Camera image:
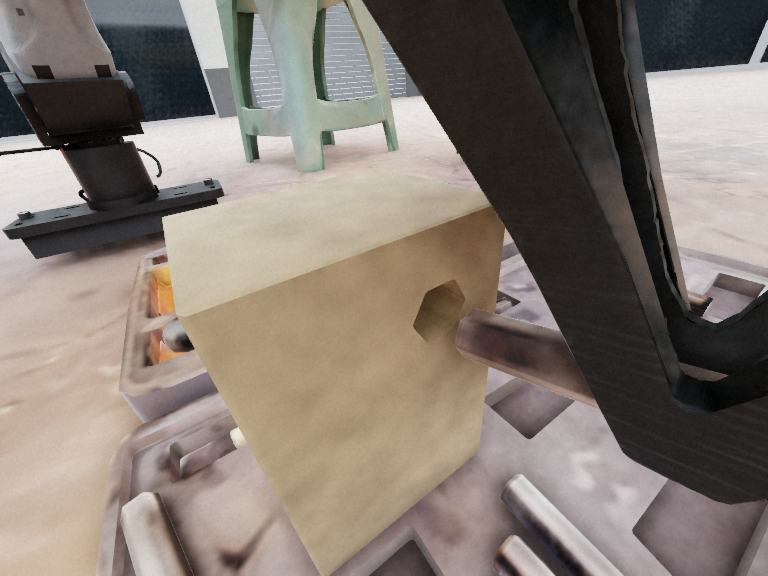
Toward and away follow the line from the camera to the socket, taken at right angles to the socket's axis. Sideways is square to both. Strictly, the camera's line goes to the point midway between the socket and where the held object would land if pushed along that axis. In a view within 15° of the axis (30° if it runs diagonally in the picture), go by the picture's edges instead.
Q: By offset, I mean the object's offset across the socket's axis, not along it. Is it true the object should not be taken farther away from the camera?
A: Yes
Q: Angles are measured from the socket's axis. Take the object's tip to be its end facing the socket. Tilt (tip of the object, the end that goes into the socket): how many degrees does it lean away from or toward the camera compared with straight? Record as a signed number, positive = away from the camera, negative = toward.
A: -4°
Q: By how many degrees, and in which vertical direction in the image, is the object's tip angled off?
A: 15° down
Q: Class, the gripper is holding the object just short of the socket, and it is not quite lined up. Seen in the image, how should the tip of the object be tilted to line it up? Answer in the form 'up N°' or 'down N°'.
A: up 15°
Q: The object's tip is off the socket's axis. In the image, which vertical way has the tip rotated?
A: Down
